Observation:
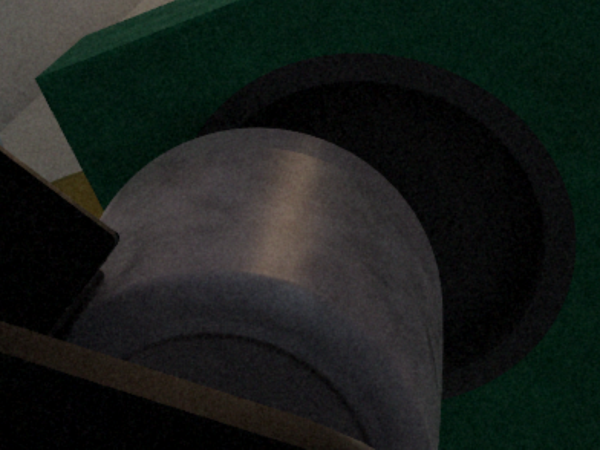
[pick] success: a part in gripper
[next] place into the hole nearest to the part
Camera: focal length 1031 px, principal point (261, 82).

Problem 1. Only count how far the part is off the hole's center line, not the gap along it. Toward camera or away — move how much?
6.9 mm toward the camera.
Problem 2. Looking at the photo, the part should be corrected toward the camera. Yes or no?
Yes
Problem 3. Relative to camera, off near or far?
Far
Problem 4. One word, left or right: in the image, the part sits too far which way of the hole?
left
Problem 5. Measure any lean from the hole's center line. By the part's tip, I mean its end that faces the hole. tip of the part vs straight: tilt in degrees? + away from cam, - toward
+19°
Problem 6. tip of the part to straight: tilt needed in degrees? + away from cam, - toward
-19°
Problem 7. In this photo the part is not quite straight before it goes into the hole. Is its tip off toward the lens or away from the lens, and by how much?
Away from the lens, 19°
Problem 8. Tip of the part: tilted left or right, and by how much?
Left by 4°
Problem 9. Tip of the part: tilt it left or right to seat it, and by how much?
Right by 4°
